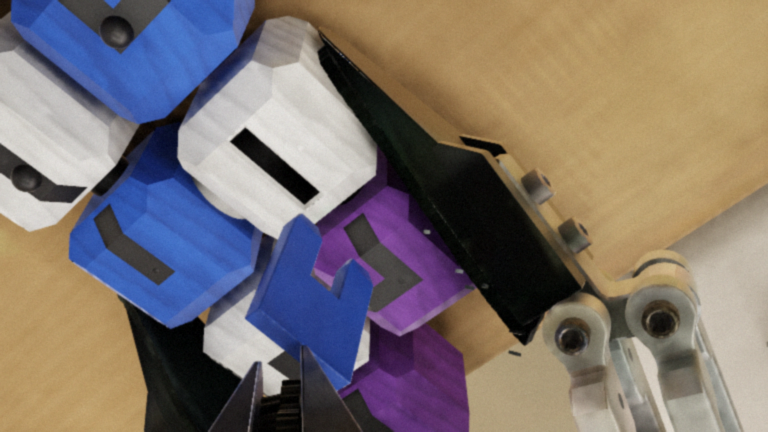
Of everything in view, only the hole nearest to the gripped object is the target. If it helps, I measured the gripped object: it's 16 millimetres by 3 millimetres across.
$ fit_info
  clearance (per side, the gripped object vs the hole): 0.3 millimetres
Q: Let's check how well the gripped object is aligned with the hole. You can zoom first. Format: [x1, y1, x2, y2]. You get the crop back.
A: [150, 50, 470, 370]
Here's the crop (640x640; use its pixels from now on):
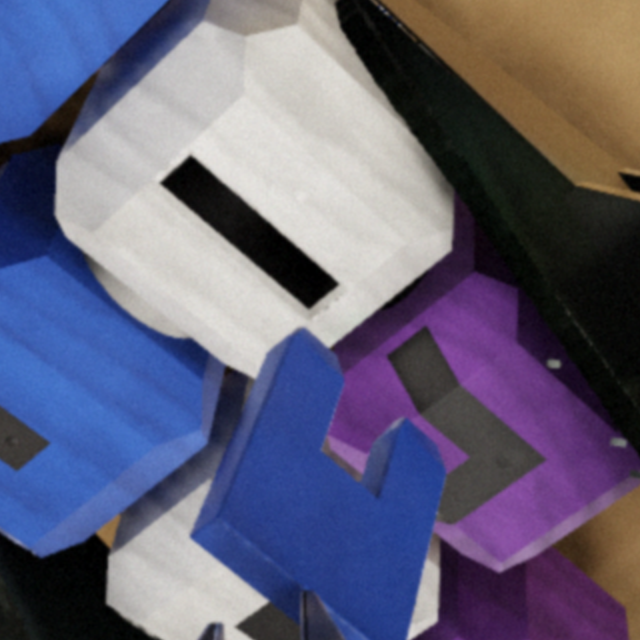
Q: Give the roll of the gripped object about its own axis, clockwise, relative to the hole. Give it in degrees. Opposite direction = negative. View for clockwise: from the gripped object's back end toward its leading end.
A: -1
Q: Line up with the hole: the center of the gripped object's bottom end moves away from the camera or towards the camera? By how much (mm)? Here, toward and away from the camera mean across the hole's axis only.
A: Towards, 0.4 mm
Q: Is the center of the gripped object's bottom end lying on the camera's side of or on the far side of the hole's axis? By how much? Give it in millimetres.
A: Far side, 0.4 mm
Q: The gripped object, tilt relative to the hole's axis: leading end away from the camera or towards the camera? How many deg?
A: Towards, 3 degrees
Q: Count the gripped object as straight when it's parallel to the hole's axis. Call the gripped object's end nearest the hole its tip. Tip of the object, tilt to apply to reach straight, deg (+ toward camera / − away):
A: -3°
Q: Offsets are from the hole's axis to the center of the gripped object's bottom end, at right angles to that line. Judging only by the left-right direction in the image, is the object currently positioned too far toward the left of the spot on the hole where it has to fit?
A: No
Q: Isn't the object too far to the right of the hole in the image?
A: Yes
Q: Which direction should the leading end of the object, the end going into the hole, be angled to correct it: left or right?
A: left
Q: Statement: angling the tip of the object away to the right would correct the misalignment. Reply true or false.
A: false
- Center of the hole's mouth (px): (251,237)
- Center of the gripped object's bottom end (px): (366,389)
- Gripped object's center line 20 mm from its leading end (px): (305,579)
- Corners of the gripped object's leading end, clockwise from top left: (283,330), (302,315), (446,445), (427,458)
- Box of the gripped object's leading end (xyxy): [283, 315, 446, 458]
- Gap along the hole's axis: 17.7 mm
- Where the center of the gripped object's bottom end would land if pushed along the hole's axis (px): (379,263)
